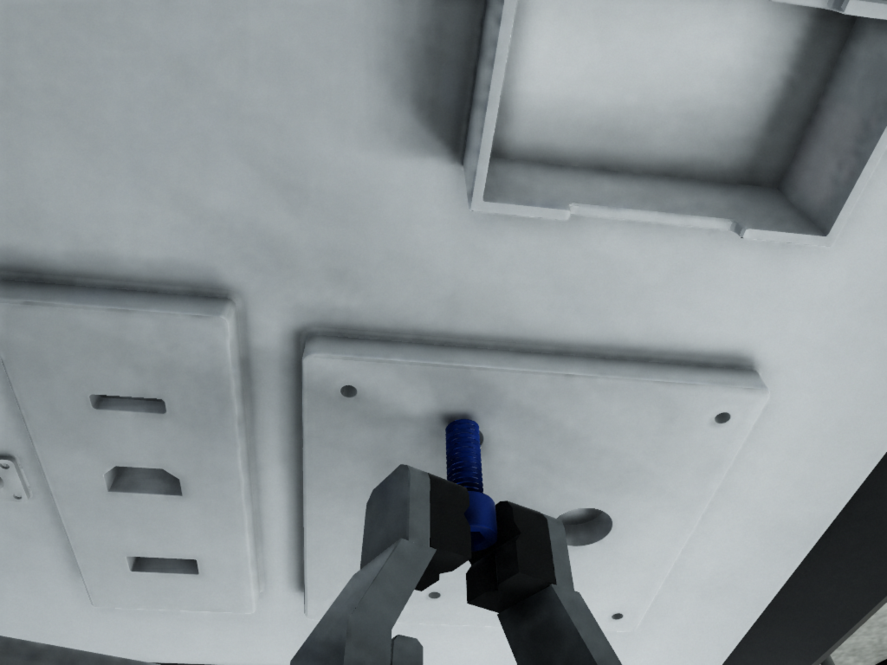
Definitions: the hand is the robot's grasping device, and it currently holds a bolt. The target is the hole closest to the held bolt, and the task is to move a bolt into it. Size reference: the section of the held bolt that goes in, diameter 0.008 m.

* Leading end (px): (462, 428)
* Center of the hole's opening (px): (465, 439)
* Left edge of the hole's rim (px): (446, 440)
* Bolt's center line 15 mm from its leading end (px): (464, 483)
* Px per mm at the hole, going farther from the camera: 2.8
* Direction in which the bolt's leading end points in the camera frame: [-0.02, -0.72, 0.69]
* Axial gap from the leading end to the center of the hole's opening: 1.5 mm
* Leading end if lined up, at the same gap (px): (465, 444)
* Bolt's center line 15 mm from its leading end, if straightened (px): (465, 476)
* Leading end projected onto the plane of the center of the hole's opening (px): (461, 423)
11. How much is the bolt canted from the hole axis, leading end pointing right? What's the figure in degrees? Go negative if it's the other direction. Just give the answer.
1
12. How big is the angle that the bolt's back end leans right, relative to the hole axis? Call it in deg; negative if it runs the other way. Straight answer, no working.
-1
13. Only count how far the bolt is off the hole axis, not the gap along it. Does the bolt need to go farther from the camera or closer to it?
Farther from the camera, by 5.6 mm.
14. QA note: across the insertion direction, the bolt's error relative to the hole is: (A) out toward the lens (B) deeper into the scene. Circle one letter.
A
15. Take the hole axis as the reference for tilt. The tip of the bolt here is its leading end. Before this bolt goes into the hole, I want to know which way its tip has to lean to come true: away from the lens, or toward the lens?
Away from the lens
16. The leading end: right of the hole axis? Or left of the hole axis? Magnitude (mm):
0.5 mm left
